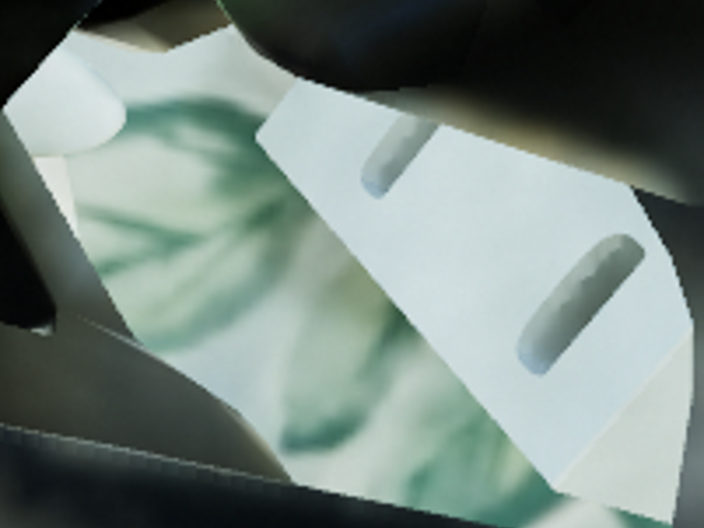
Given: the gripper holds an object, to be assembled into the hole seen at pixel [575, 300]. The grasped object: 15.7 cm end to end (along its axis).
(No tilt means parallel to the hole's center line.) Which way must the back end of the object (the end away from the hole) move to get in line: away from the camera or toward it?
Toward it

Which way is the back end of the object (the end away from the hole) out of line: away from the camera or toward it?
Away from the camera

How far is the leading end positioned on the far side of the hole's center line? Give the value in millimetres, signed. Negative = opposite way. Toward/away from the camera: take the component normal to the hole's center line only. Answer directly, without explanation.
+9.2

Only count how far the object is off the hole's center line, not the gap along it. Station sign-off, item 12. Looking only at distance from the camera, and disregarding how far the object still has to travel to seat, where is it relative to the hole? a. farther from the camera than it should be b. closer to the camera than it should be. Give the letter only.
a

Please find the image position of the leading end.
(121, 124)

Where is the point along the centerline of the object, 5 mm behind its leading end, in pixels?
(64, 104)

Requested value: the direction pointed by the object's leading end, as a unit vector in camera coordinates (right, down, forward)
[0.88, 0.32, 0.35]

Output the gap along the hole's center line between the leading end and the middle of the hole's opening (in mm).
48.4

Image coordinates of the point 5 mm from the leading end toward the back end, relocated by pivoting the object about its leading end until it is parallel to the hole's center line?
(74, 105)

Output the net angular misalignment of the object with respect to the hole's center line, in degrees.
15
